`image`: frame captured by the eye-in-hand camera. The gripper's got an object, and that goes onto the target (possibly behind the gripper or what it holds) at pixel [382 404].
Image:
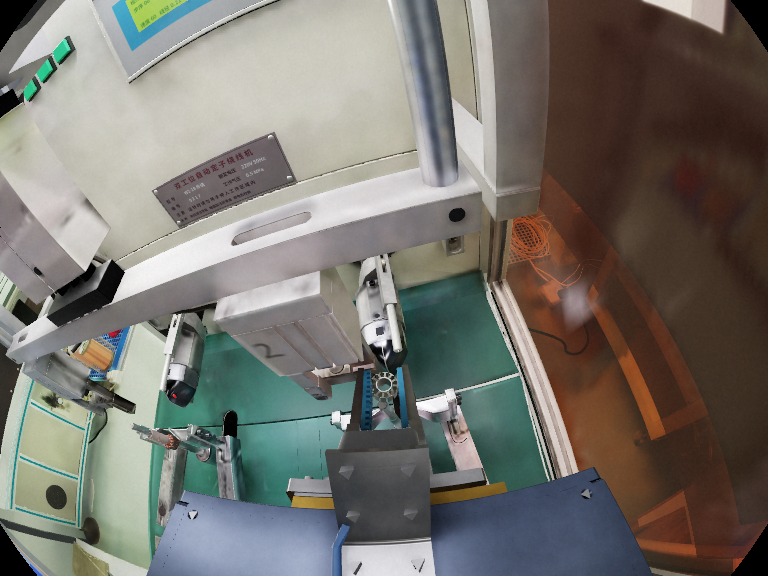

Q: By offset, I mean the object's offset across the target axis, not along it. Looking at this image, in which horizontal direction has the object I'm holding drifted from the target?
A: To the right.
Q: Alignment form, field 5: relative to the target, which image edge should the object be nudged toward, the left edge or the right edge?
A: Left edge
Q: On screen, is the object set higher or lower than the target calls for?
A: higher
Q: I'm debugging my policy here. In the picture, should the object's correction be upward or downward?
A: Downward
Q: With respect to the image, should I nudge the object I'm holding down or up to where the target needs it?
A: down
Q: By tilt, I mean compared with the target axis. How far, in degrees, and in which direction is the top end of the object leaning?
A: 10° to the right
